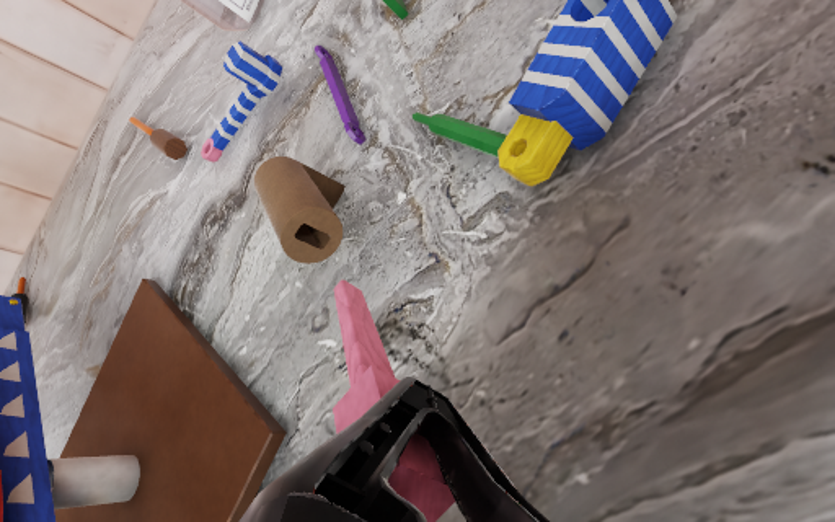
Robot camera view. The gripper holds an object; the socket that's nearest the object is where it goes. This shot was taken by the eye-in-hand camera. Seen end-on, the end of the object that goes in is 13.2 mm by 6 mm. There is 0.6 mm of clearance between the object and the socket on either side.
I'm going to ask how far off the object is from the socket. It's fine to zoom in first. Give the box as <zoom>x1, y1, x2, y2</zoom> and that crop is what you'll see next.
<zoom>250, 180, 470, 400</zoom>
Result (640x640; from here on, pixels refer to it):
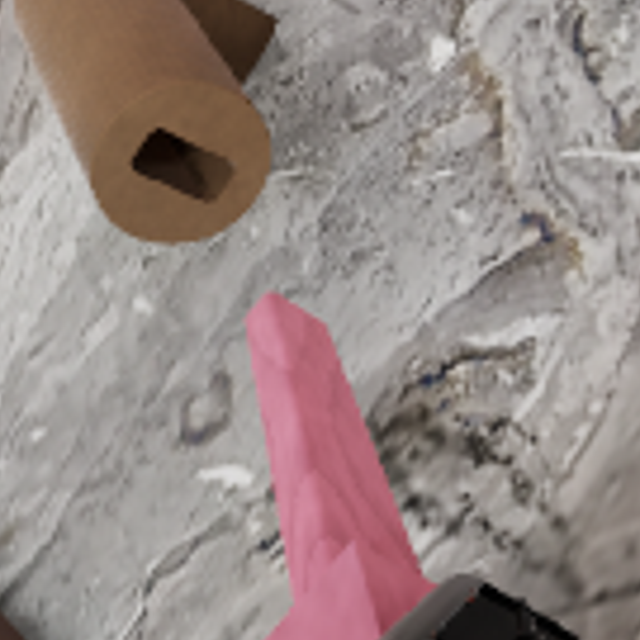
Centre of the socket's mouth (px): [184, 166]
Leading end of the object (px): [284, 322]
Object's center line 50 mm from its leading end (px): [357, 573]
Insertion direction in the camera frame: [-0.43, -0.50, 0.75]
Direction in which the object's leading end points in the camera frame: [-0.26, -0.43, 0.86]
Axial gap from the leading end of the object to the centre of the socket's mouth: 31.9 mm
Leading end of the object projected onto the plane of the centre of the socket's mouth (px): [213, 199]
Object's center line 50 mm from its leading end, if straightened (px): [445, 594]
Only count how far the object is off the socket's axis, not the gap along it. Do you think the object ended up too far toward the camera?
No
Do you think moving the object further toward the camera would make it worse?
No
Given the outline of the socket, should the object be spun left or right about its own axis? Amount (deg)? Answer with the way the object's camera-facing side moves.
Left, 5°
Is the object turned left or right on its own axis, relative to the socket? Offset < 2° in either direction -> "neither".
Right
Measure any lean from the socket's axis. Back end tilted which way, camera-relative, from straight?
Toward the camera.
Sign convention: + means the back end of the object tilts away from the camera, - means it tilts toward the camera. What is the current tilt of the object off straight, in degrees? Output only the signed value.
-10
